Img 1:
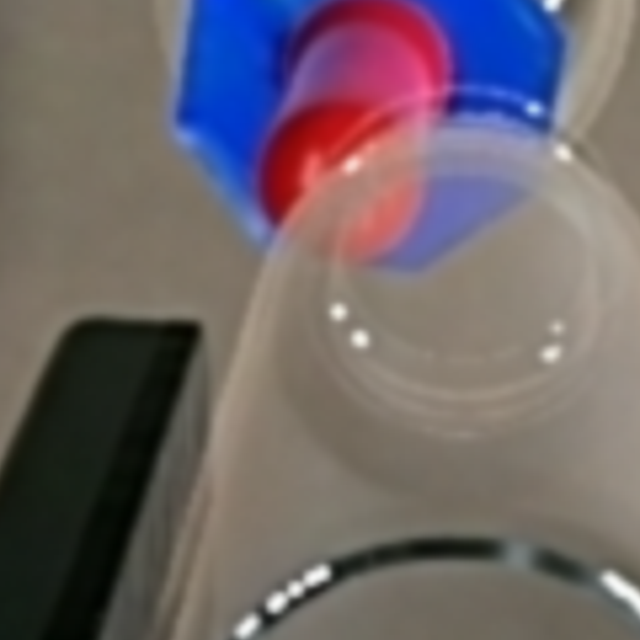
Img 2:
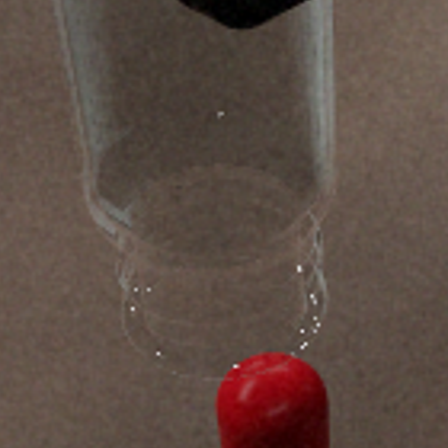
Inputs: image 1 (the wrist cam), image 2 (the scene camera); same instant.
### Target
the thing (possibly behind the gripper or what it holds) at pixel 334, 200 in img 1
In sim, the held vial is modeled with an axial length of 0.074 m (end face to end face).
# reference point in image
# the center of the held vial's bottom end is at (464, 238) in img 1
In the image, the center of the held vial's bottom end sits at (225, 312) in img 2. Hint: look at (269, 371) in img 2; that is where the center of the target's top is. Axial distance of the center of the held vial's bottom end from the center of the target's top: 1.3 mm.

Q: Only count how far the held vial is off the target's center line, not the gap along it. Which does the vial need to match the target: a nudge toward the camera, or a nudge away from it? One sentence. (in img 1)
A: It needs a nudge toward the camera.
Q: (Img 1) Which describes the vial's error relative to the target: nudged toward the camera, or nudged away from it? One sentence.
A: It's nudged away from the camera.
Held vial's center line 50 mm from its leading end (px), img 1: (460, 545)
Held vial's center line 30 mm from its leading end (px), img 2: (201, 87)
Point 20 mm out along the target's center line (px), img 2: (257, 229)
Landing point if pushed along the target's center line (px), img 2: (226, 321)
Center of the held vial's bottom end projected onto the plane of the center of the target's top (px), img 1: (465, 233)
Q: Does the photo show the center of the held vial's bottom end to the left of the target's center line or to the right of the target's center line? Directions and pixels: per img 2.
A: Left
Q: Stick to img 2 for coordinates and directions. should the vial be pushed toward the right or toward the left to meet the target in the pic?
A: toward the right
